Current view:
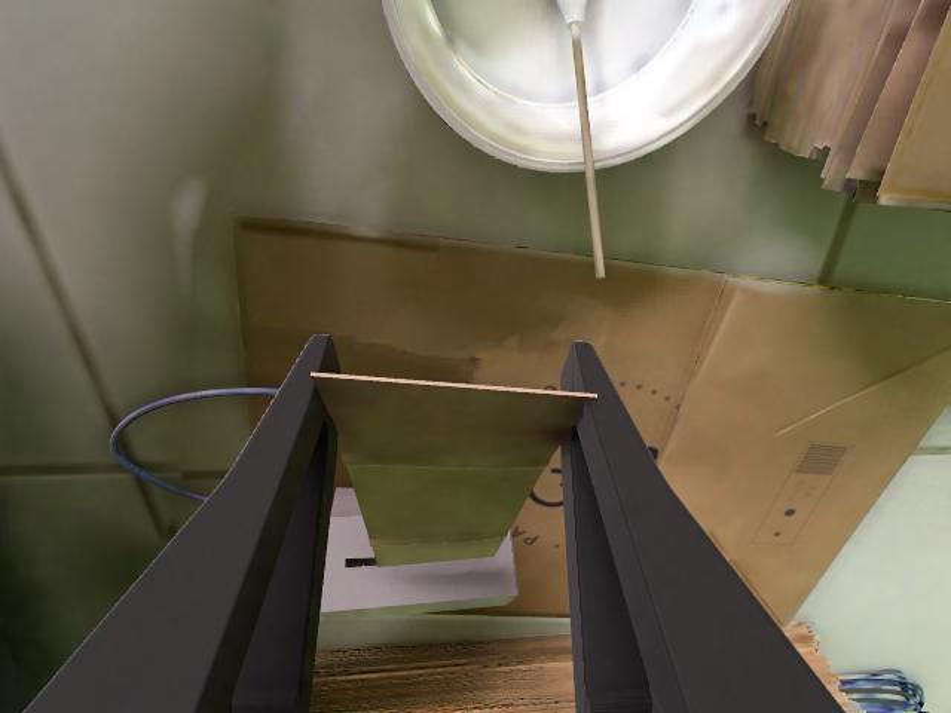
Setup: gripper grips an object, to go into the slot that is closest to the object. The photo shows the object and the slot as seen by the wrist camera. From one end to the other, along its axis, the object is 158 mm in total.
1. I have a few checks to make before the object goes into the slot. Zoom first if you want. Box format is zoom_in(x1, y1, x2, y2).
zoom_in(300, 340, 640, 680)
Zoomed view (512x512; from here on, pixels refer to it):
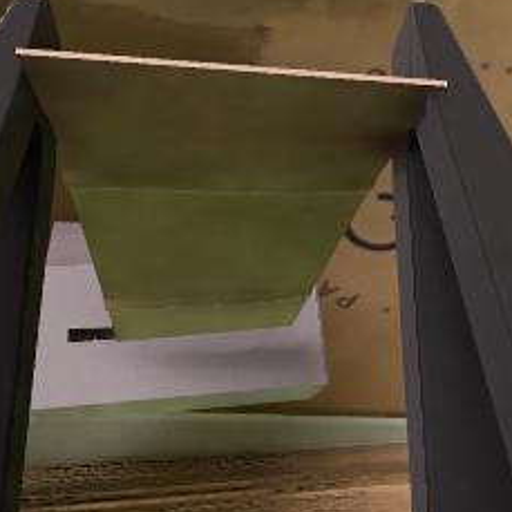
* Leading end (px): (205, 332)

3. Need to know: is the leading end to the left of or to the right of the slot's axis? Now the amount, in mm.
Right, 12.2 mm

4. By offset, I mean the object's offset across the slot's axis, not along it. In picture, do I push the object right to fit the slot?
No

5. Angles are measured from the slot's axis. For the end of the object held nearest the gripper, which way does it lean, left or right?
left

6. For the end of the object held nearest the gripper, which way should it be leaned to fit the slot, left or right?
right
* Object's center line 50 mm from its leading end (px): (210, 288)
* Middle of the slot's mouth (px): (156, 329)
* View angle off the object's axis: 10 degrees
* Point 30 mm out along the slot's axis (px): (160, 305)
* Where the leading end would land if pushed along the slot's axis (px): (200, 344)

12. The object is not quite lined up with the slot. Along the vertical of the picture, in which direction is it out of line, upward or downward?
Downward

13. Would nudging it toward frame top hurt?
No

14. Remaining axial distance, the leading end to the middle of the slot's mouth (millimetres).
Unclear from nearly end-on: probably 14 to 41 mm. A look from the side would help.

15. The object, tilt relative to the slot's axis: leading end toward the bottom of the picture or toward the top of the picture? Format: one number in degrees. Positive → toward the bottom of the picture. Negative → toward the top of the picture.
-1
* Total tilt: 4 degrees
